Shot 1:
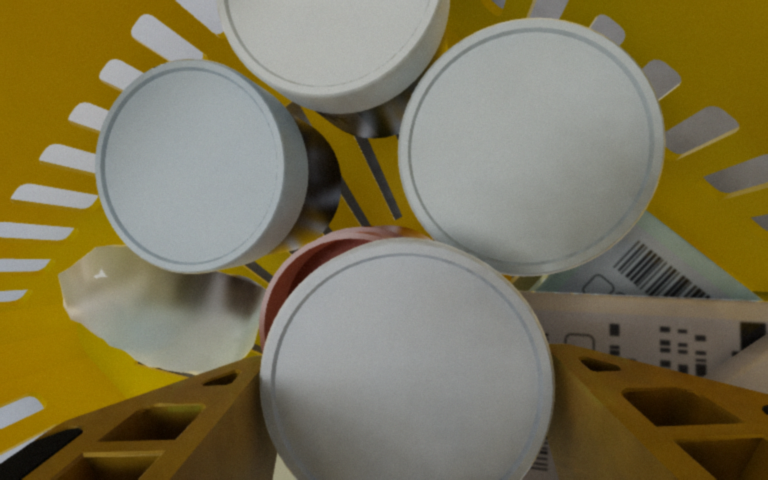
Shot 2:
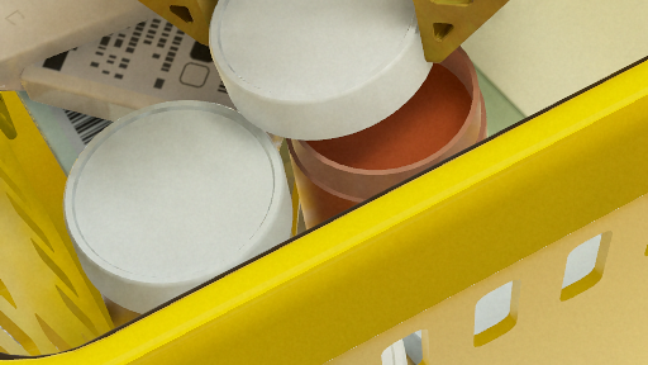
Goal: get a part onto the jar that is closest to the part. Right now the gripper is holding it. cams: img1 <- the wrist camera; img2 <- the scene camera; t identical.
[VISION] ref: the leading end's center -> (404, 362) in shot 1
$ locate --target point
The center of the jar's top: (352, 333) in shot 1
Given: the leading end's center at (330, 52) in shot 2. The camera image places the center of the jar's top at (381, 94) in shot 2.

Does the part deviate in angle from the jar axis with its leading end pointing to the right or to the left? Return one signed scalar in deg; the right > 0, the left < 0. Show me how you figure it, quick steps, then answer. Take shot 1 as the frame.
Leading end at (404, 362)
10 mm back along its center line: (404, 379)
If it were straight, that would be at (397, 379)
The difference has a component of 6.9 px to the right
At about 5.12 px/mm, that's 6.9 / 5.12 = 1.3 mm
Its back end leans asin(1.3 / 10) = 7° that way, so its leading end points to the left
Answer: -7
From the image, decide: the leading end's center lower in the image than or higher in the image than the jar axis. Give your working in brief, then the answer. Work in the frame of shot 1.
Leading end at (404, 362), jar at (352, 333)
Gap along the axis ≈ 7.8 mm
Pushed straight on, it lands at (409, 351)
Its miss has a component of 15.3 px toward the bottom of the picture
Scale that way ≈ 4.15 px/mm
Offset = 15.3 / 4.15 = 3.7 mm
Answer: Lower
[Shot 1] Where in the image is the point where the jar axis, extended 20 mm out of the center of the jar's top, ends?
(326, 360)
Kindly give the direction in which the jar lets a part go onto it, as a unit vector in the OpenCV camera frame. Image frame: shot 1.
[0.18, -0.04, 0.98]
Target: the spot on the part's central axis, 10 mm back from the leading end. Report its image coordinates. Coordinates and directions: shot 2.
(320, 26)
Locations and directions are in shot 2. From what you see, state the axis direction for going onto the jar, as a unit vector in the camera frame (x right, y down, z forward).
[0.12, 0.56, 0.82]
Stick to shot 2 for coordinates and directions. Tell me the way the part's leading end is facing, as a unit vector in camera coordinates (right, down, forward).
[0.24, 0.58, 0.78]
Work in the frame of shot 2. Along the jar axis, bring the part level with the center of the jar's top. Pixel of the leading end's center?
(333, 71)
